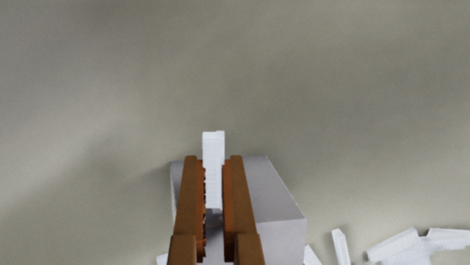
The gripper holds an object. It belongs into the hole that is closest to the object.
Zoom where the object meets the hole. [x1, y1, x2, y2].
[150, 130, 280, 260]
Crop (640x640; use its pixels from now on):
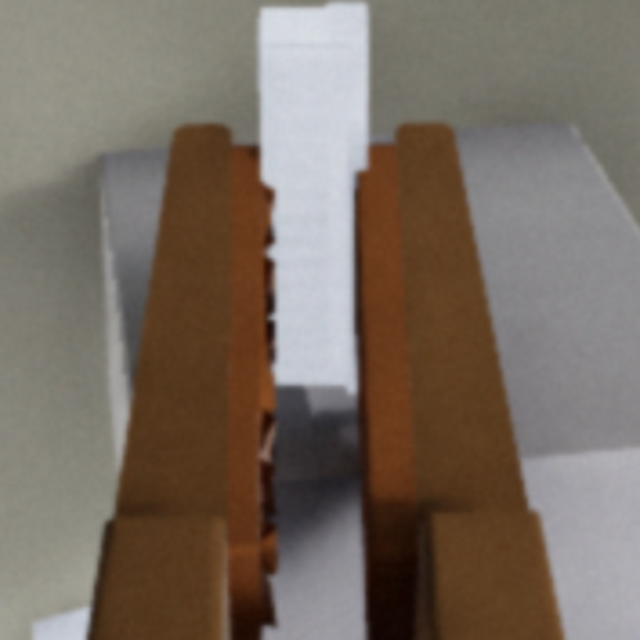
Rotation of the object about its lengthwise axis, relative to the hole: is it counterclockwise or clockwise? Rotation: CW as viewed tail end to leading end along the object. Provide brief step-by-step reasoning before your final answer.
Across its leading end, its midline runs from (265, 375) to (364, 375)
Matched to the hole, that would run from (266, 380) to (363, 370)
So it's rolled about 9° clockwise
=> Clockwise
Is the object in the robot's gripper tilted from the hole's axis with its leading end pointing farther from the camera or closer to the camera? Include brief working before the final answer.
Leading end at (315, 375)
30 mm back along its center line: (313, 31)
If it were straight, that would be at (313, 9)
The difference has a component of 18.9 px closer to the camera
At about 5.02 px/mm, that's 18.9 / 5.02 = 3.8 mm
Its tail end leans asin(3.8 / 30) = 7° that way, so its leading end points farther from the camera
=> Farther
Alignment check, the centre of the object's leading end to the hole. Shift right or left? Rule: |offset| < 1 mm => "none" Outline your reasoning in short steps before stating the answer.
Leading end at (315, 375), hole at (373, 400)
Gap along the axis ≈ 2.0 mm
Pushed straight in, it lands at (315, 398)
Its miss has a component of 57.9 px left
Scale that way ≈ 12.92 px/mm
Offset = 57.9 / 12.92 = 4.5 mm
=> Right
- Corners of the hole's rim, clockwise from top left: (303, 382), (426, 372), (444, 418), (316, 429)
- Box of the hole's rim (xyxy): [303, 372, 444, 429]
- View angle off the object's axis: 53 degrees
